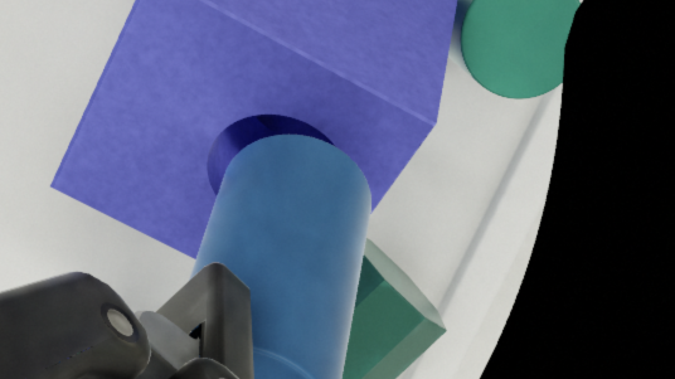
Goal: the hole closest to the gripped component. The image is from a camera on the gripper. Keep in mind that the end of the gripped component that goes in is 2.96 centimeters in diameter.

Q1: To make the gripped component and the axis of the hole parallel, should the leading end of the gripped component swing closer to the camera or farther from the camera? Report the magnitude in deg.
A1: closer, 1°
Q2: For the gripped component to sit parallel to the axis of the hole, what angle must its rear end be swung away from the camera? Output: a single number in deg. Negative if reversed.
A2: +1
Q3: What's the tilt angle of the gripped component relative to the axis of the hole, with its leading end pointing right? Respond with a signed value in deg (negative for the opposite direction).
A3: -1
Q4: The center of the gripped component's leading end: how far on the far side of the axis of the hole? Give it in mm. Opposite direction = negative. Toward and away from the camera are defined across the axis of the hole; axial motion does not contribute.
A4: -12.0
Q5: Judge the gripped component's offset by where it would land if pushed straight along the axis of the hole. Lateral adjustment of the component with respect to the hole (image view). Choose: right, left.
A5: Left
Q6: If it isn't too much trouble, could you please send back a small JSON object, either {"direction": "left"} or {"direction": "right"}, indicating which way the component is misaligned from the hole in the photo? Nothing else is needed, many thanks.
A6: {"direction": "right"}
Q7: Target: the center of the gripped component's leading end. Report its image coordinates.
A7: (296, 196)
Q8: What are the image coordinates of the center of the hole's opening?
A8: (277, 175)
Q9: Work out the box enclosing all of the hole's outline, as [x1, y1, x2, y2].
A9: [207, 114, 348, 232]
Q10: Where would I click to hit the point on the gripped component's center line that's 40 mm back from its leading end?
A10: (262, 332)
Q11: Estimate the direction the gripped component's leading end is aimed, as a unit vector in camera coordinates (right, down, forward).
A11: [0.16, -0.65, 0.74]
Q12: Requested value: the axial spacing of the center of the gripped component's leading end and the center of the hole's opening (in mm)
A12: 20.4 mm
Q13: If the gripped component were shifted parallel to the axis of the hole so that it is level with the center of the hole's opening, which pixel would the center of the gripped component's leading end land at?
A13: (314, 138)
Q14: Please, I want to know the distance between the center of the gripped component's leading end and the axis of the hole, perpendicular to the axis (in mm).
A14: 13.1 mm
